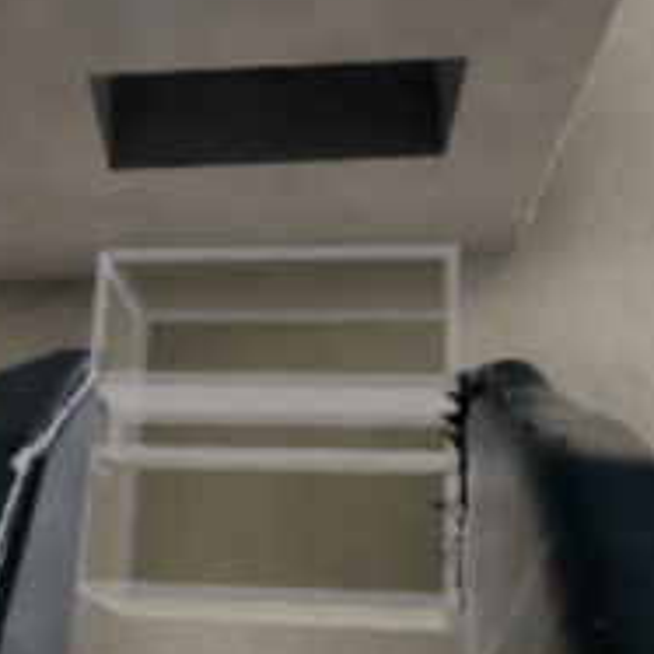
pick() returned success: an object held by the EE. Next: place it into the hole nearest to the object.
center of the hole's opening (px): (276, 117)
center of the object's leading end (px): (285, 281)
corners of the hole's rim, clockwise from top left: (87, 75), (469, 56), (444, 155), (109, 170)
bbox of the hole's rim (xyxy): [87, 56, 469, 170]
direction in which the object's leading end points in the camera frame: [0.07, -0.95, 0.31]
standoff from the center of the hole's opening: 13.2 mm
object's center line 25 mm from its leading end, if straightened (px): (300, 575)
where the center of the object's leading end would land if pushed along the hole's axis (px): (279, 143)
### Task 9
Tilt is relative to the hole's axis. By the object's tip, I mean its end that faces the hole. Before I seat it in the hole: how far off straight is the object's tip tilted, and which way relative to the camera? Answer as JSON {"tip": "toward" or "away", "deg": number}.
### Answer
{"tip": "toward", "deg": 2}
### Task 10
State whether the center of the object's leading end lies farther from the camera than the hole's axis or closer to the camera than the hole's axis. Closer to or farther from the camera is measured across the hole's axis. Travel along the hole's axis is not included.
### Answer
farther
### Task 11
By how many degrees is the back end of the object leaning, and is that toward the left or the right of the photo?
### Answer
5°, toward the left.
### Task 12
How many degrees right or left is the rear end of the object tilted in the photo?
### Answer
5° left.
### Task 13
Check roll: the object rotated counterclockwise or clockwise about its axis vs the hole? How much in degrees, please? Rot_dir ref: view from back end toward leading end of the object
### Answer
counterclockwise, 7 degrees
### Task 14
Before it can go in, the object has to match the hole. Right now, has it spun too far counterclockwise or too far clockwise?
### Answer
counterclockwise
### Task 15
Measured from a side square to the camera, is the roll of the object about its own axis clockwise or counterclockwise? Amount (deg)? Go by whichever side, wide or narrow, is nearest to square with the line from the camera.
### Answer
counterclockwise, 8 degrees
